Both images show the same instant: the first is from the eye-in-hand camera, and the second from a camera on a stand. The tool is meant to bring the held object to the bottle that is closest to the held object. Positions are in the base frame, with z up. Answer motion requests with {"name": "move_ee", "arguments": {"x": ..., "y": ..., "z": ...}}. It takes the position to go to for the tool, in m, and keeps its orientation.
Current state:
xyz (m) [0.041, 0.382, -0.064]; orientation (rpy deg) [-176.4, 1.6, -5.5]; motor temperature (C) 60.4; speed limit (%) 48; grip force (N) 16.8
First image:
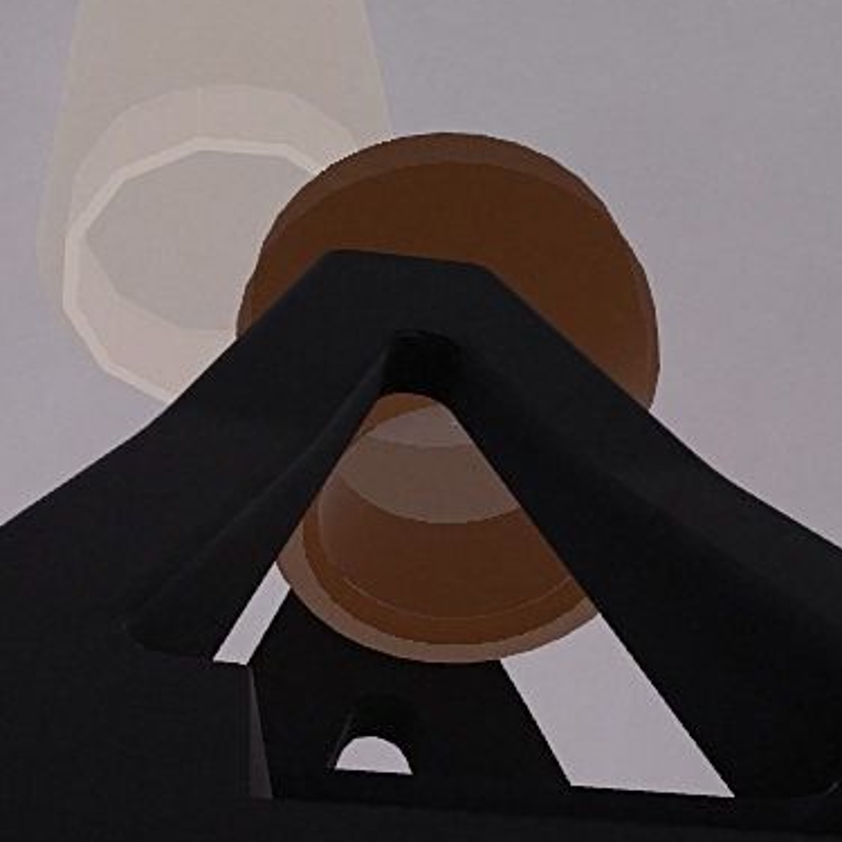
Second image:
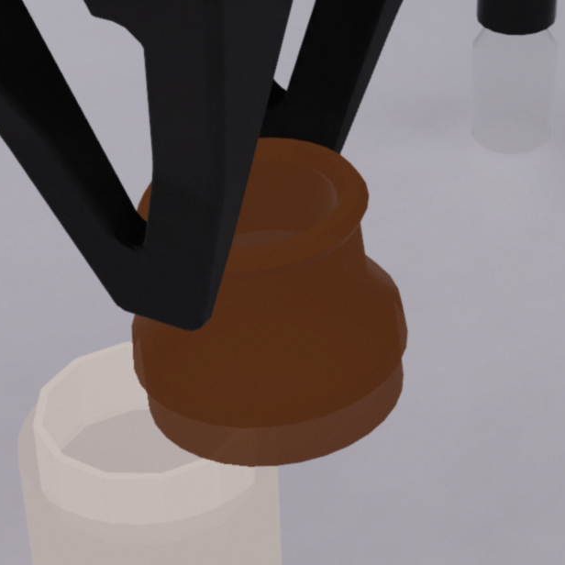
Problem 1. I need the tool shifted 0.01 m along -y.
{"name": "move_ee", "arguments": {"x": 0.041, "y": 0.372, "z": -0.064}}
